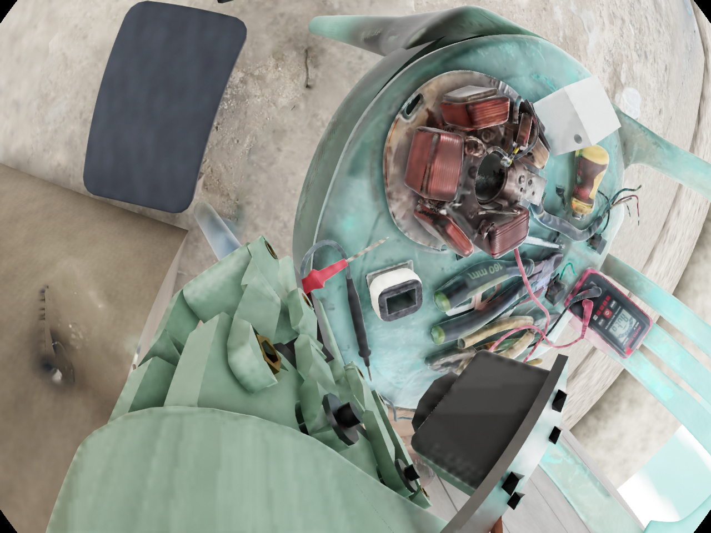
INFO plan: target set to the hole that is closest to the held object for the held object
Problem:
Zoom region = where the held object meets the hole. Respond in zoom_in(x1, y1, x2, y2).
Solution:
zoom_in(280, 60, 590, 370)
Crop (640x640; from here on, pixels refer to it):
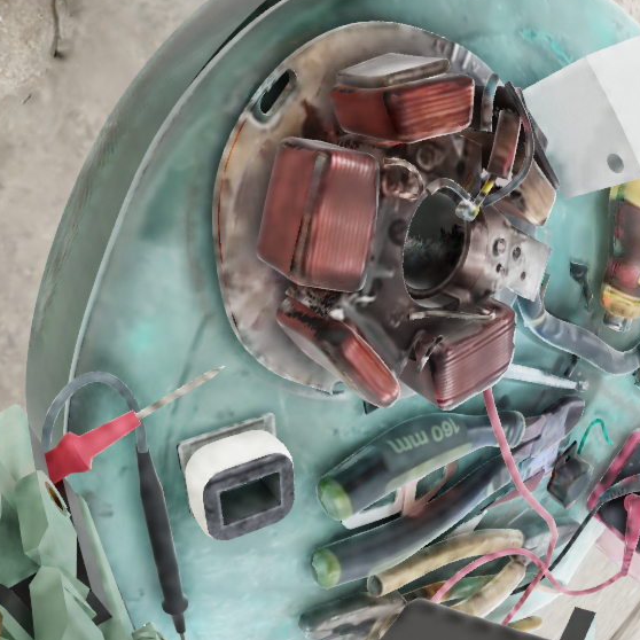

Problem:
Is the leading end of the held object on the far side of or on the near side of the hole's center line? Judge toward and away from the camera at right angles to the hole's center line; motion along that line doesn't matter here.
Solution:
far side

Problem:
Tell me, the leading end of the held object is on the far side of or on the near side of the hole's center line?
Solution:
far side

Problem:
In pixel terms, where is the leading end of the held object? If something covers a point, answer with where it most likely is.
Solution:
(225, 365)

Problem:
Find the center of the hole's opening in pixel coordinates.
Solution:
(615, 163)

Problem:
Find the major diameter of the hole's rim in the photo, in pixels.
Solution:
22

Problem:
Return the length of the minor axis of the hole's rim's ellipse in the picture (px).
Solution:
15

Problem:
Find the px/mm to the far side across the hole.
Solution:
2.2

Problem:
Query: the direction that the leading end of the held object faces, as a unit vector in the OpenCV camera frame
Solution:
[0.86, -0.51, 0.00]

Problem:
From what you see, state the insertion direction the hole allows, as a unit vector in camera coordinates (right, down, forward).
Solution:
[0.86, -0.51, 0.02]

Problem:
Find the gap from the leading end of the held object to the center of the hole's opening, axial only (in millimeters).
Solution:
145.7

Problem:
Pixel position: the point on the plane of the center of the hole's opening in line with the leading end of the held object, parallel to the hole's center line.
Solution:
(598, 148)

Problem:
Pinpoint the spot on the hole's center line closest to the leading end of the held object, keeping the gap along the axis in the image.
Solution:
(242, 389)

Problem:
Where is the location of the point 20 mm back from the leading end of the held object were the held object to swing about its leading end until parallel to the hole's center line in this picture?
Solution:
(152, 408)
